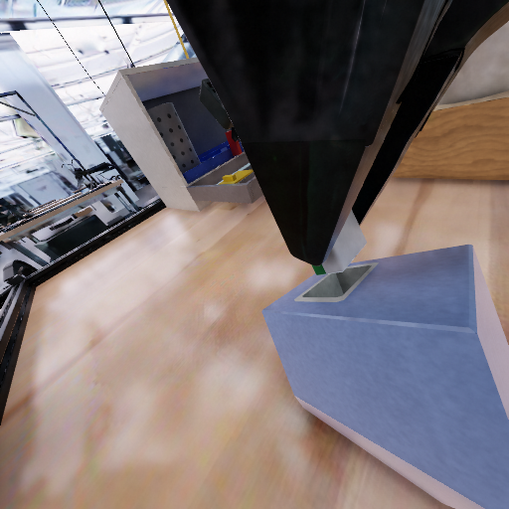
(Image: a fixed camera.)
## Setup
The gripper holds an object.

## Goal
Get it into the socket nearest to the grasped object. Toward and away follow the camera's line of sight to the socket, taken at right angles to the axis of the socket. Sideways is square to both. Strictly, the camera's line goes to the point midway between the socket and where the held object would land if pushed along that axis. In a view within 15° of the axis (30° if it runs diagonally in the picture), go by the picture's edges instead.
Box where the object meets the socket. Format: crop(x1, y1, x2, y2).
crop(260, 190, 430, 360)
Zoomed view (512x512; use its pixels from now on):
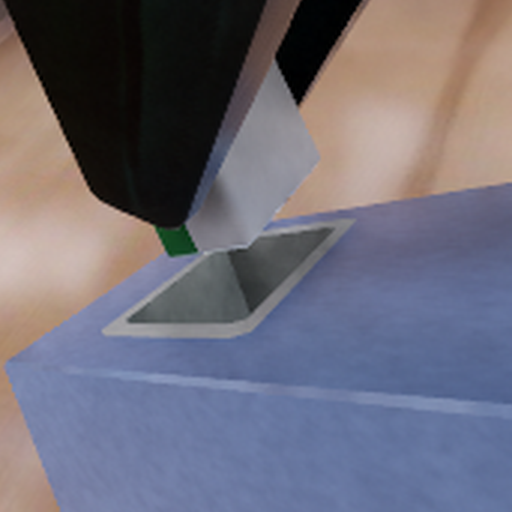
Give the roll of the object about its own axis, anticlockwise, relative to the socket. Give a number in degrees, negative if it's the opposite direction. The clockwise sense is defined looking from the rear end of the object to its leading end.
-0.1
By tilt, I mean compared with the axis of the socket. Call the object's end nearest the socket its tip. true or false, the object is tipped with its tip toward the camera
false
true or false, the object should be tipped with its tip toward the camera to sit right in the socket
true
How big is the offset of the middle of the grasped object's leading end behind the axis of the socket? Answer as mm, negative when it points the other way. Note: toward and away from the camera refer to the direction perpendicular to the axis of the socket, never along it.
-2.4
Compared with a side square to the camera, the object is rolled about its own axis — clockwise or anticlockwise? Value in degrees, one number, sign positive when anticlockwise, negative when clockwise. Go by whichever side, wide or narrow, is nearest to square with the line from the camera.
-29.2
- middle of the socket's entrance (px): (233, 273)
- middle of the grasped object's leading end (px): (249, 210)
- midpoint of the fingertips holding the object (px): (205, 157)
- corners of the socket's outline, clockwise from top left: (119, 324), (227, 241), (338, 226), (242, 323)
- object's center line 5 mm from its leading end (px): (232, 174)
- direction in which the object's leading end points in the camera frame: [0.46, 0.89, 0.07]
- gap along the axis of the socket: 8.1 mm
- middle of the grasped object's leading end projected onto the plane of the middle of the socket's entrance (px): (272, 269)
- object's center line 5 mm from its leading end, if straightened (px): (235, 173)
